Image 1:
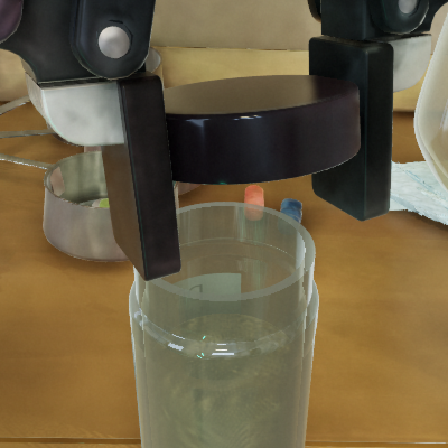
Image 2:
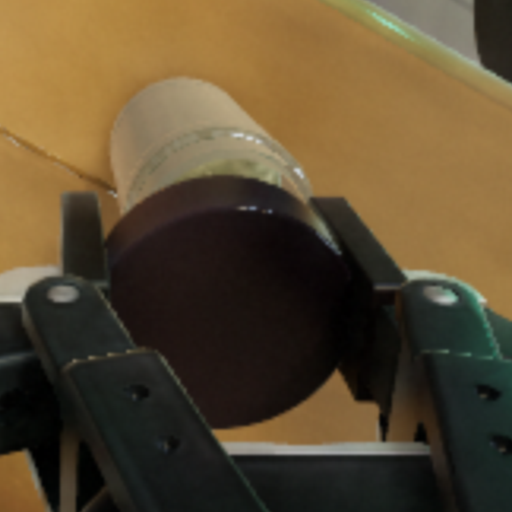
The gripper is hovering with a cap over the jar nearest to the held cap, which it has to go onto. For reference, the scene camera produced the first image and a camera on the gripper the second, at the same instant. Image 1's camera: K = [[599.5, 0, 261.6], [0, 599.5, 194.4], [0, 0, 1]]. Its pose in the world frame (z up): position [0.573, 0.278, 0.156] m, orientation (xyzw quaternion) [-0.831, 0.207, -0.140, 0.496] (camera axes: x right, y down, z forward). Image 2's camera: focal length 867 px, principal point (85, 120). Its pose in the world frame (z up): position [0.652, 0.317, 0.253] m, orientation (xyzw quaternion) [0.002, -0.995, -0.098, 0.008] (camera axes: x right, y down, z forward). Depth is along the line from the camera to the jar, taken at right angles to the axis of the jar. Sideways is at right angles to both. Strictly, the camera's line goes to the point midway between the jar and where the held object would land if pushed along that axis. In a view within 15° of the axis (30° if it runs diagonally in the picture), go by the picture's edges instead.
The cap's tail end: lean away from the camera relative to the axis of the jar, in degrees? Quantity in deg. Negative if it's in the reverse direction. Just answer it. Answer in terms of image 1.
9.0
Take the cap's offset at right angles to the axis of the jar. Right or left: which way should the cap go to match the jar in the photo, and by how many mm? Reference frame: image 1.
Left, 5.2 mm
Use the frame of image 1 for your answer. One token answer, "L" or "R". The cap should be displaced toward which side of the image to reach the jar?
L
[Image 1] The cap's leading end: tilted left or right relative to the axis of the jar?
Right
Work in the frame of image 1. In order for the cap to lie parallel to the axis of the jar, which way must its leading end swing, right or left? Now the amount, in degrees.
Left, 5.6 deg
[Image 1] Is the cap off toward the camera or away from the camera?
away from the camera
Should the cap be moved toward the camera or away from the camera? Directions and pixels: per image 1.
toward the camera
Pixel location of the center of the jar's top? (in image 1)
(224, 244)
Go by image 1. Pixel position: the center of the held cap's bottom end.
(250, 150)
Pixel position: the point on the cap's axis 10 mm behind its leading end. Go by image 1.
(246, 101)
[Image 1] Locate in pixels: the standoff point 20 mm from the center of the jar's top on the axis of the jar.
(224, 159)
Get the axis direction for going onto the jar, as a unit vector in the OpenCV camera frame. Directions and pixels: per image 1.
[-0.03, 0.88, 0.47]
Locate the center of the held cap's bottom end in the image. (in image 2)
(214, 286)
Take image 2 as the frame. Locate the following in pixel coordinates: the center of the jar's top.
(230, 241)
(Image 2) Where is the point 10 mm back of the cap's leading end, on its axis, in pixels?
(224, 318)
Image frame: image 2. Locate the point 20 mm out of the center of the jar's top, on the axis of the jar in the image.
(250, 279)
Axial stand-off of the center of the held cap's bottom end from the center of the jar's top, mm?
20.0 mm
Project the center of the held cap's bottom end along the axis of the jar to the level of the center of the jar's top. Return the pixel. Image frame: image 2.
(198, 248)
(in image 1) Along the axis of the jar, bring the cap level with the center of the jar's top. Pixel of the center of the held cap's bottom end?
(248, 234)
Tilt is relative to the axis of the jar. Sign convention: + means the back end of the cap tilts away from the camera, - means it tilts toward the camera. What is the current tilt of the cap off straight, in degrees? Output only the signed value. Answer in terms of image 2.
+9.9
